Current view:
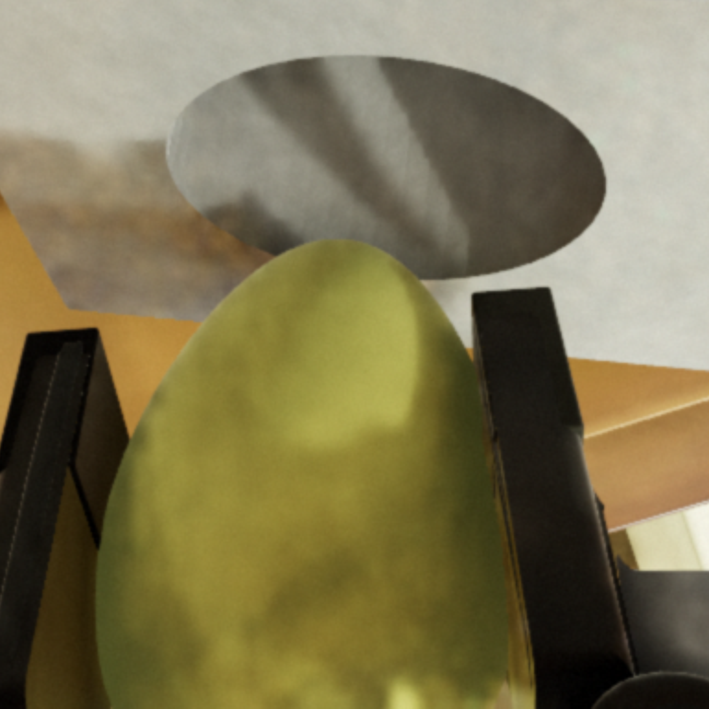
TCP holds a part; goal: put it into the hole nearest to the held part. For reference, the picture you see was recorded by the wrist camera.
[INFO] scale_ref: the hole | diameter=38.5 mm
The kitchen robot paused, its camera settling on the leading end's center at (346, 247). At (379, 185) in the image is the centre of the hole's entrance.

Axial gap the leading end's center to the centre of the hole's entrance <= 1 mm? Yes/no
Yes
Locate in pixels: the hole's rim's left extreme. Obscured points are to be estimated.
(166, 160)
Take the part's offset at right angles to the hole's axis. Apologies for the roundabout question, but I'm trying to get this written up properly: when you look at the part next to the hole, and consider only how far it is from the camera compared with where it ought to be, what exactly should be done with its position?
Move it closer to the camera
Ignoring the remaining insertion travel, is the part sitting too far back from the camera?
Yes.
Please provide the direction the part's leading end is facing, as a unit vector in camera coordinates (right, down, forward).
[0.15, -0.91, 0.39]
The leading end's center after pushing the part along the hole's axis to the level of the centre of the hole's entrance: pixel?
(346, 245)
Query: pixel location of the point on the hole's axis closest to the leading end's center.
(379, 187)
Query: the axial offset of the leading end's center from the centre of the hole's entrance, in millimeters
0 mm
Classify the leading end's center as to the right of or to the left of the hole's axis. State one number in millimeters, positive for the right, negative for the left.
-2
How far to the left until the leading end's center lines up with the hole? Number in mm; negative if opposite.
-2
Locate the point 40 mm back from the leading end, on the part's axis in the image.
(295, 662)
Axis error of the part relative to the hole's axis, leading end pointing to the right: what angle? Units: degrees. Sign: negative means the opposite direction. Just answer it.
-1
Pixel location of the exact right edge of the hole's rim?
(600, 210)
